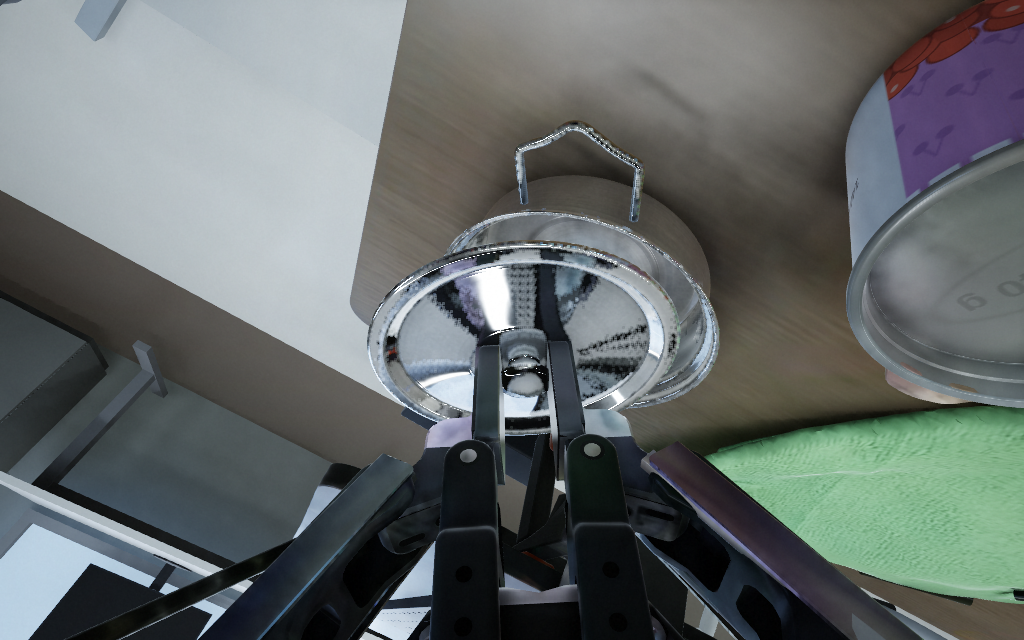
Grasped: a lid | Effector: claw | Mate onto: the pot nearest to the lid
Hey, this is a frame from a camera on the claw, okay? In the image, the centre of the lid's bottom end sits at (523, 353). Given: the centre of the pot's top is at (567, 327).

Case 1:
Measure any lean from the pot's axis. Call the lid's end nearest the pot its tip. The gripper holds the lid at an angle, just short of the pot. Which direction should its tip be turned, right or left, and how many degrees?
Right, 21 degrees
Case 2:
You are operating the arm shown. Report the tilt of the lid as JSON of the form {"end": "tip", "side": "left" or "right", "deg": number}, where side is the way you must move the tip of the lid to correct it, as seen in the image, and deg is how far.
{"end": "tip", "side": "right", "deg": 21}
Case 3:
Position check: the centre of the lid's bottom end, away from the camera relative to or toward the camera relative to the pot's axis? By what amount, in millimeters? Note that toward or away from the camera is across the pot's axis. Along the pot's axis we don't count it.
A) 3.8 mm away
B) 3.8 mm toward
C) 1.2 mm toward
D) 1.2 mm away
B
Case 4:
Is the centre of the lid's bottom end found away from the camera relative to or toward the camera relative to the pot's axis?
toward
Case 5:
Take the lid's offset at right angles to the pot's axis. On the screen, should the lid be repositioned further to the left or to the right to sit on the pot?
It should be repositioned further to the right.
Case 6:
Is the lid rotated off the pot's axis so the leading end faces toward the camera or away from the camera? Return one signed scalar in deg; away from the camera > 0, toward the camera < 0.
+6
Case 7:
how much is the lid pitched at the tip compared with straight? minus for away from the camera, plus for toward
-6°
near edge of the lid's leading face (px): (551, 256)
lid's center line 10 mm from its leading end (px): (525, 378)
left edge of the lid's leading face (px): (390, 340)
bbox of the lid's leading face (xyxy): [391, 255, 656, 419]
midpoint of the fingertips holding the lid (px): (524, 367)
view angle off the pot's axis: 52°
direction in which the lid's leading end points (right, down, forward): [-0.03, -0.75, 0.66]
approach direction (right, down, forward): [0.34, -0.73, 0.59]
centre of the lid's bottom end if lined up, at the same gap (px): (551, 371)
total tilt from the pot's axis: 22°
